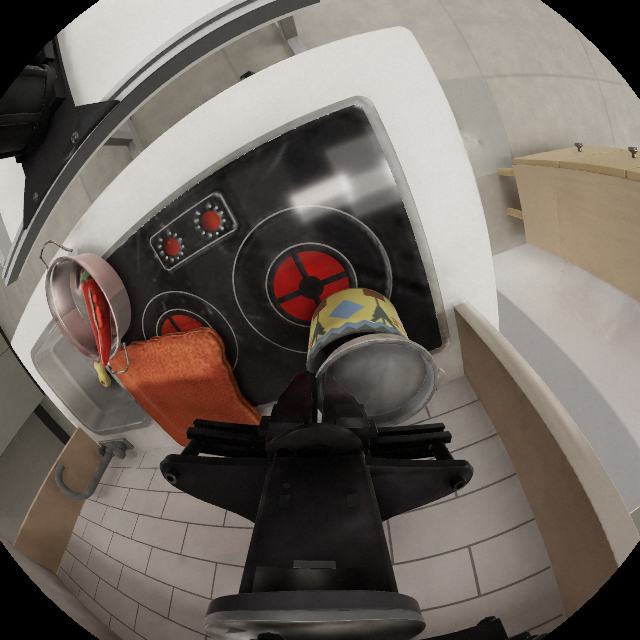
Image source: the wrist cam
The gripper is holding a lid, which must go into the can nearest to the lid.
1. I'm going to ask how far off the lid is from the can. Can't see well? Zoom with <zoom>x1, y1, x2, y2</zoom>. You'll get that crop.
<zoom>250, 260, 450, 460</zoom>
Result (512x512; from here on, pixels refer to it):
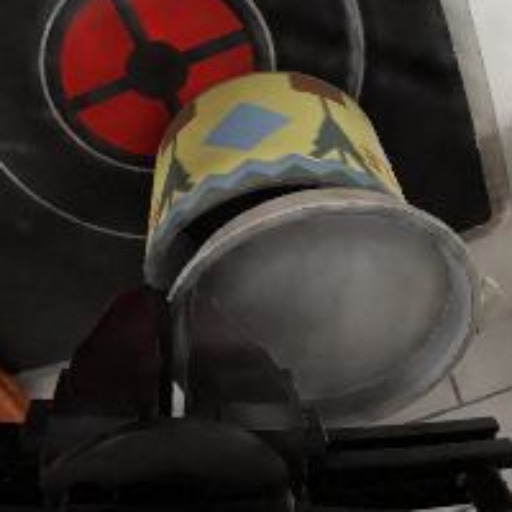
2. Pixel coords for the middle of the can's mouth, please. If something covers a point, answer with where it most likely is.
[288, 300]
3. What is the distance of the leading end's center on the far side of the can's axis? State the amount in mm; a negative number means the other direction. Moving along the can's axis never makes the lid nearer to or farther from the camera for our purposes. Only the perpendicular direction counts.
-3
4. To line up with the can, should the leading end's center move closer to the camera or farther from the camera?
farther
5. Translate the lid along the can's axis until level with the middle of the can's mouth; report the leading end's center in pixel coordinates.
[315, 285]
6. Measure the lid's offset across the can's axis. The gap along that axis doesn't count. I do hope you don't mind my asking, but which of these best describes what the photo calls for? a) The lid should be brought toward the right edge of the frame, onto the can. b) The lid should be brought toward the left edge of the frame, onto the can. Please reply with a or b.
b
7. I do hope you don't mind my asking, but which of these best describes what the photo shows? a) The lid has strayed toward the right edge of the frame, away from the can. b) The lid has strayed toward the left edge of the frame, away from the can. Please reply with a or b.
a
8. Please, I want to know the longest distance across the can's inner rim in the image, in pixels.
269
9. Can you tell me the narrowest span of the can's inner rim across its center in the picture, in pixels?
199
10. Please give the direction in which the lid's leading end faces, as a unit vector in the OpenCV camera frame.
[0.01, -0.50, 0.87]
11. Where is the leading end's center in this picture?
[319, 305]
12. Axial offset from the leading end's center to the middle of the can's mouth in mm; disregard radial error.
6 mm
